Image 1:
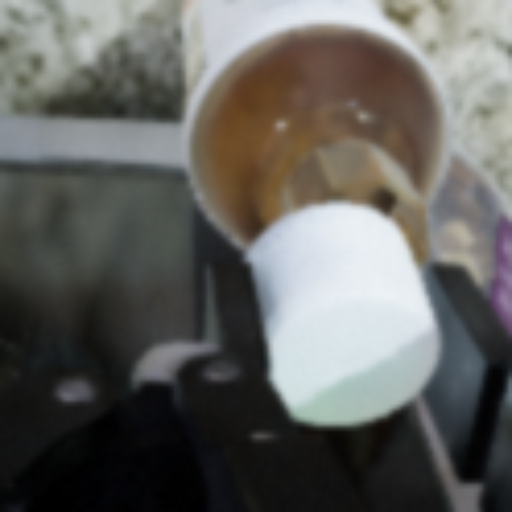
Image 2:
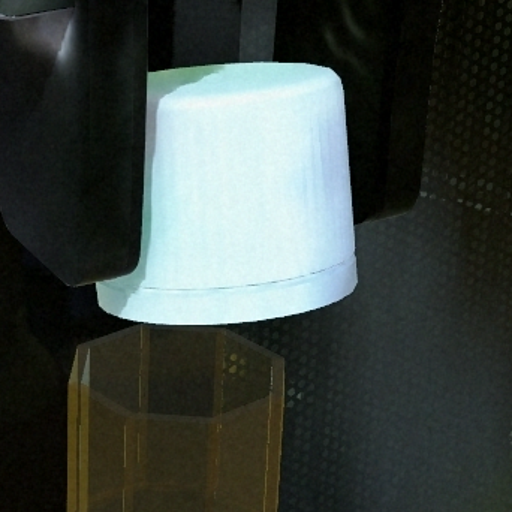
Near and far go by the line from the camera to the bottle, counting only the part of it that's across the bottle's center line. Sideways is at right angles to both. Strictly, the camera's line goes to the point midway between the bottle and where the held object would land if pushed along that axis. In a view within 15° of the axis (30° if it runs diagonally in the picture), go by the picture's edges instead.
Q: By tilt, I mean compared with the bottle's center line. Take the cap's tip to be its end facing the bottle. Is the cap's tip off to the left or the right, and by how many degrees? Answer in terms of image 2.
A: The right, 7°
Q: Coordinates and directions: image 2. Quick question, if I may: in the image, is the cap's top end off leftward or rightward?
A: It is off 7° leftward.
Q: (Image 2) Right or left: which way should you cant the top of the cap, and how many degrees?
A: Right, 7 degrees
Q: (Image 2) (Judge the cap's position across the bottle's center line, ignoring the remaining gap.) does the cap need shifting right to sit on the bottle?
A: no
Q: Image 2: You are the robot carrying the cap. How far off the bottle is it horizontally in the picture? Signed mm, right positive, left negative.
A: +5.2 mm
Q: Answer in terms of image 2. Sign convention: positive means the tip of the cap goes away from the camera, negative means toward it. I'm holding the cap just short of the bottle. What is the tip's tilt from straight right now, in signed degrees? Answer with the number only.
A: -11
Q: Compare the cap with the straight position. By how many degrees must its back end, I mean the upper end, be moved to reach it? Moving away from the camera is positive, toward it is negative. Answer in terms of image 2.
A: -11°
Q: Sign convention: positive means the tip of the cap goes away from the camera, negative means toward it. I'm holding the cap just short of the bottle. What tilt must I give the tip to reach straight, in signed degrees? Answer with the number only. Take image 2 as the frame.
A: 11
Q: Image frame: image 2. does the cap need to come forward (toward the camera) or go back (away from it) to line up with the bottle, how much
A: forward, 6.7 mm
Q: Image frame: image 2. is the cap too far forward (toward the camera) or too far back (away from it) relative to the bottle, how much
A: too far back, 6.7 mm
